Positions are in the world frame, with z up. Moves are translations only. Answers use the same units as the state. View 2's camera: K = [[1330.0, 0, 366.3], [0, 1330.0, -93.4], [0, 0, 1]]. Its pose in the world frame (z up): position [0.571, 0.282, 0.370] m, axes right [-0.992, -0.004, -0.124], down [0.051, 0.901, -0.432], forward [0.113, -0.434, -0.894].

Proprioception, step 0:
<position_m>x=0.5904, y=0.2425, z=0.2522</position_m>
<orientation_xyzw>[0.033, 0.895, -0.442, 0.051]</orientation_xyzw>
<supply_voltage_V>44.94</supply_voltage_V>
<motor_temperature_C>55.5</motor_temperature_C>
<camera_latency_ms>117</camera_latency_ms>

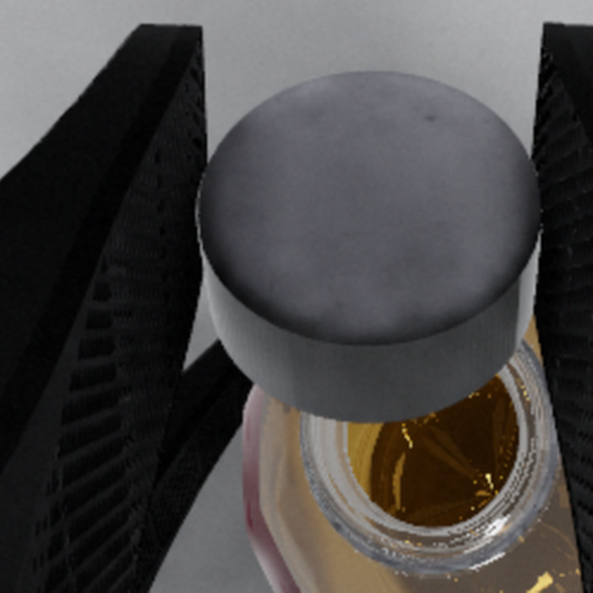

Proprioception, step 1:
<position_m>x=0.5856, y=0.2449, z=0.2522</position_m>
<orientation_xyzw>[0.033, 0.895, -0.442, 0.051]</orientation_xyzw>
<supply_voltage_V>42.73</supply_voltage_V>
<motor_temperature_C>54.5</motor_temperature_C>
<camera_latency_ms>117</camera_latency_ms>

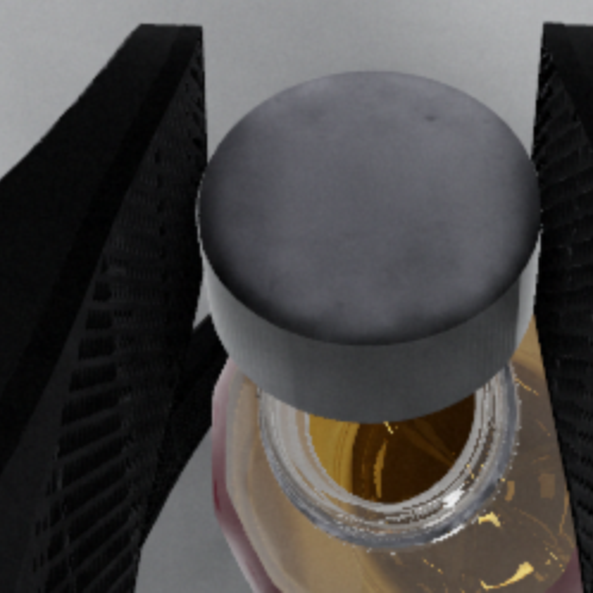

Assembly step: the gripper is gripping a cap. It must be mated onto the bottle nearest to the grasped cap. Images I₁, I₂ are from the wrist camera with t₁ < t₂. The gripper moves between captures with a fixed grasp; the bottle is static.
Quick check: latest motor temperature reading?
54.5 C

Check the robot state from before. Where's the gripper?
x=0.5856, y=0.2449, z=0.2522

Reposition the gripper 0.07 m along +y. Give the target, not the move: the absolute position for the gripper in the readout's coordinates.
x=0.5856, y=0.3149, z=0.2522
